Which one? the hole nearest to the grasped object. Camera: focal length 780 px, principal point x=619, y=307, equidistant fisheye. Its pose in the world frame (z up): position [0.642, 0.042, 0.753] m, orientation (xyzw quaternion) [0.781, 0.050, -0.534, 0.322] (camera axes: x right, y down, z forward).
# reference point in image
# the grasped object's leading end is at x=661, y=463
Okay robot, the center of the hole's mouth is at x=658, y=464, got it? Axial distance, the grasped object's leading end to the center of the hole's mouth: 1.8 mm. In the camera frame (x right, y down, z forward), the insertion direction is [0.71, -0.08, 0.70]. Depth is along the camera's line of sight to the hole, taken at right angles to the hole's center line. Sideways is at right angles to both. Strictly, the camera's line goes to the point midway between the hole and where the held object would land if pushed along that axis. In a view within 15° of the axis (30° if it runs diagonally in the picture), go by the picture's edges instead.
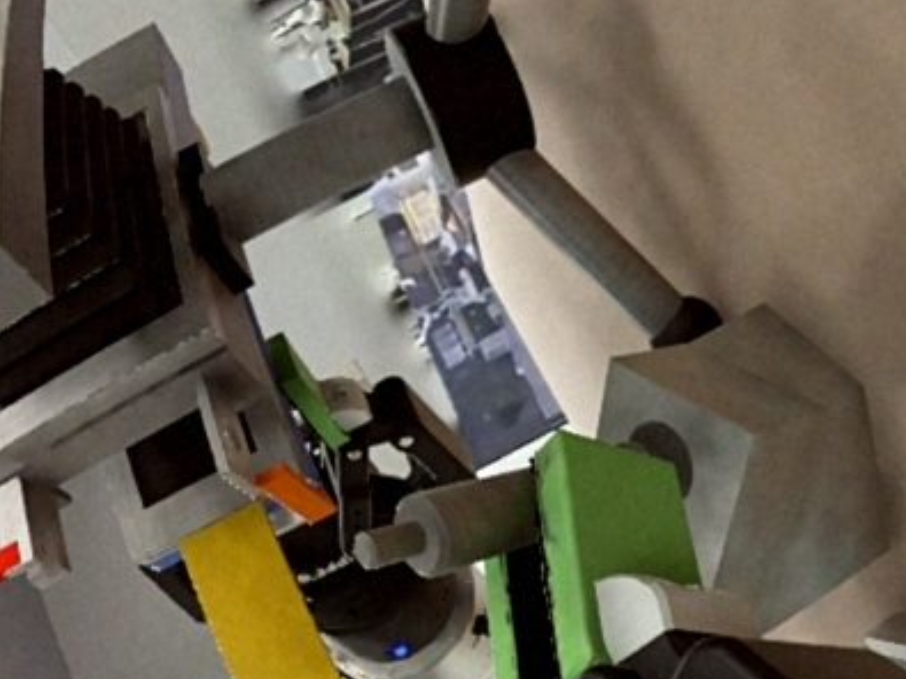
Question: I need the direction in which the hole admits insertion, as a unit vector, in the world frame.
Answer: [-0.29, -0.51, -0.81]

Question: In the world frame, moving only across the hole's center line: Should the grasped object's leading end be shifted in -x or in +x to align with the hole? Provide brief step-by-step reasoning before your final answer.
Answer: Move down in the image ≈ 0.0 mm, along [0.69, -0.70, 0.20]
Move away from the camera ≈ 2.8 mm, along [-0.66, -0.50, 0.56]
x: 0.0 × 0.69 + 2.8 × -0.66 = -1.8 mm
Answer: -x

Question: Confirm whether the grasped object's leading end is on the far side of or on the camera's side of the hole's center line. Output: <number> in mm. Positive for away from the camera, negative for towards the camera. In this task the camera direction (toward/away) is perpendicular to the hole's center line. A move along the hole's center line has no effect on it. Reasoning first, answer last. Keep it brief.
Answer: Leading end at x=661, y=463, hole at x=658, y=464
Gap along the axis ≈ 1.8 mm
Pushed straight in, it lands at x=668, y=461
Its miss has a component of 10.1 px towards the camera
Scale that way ≈ 3.59 px/mm
Offset = 10.1 / 3.59 = 2.8 mm
Answer: -2.8

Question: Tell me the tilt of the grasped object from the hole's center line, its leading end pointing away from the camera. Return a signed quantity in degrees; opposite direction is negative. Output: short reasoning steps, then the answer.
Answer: Leading end at x=661, y=463
50 mm back along its center line: x=469, y=522
If it were straight, that would be at x=441, y=531
The difference has a component of 25.6 px towards the camera
At about 3.21 px/mm, that's 25.6 / 3.21 = 8.0 mm
Its rear end leans asin(8.0 / 50) = 9° that way, so its leading end points away from the camera
Answer: 9

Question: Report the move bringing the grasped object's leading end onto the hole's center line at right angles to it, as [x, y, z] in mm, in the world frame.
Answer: [-1.9, -1.4, 1.6]

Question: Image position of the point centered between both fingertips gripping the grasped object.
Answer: x=573, y=497

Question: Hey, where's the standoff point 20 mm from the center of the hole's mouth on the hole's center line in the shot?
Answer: x=583, y=489

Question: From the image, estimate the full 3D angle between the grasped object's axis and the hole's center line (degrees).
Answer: 9°
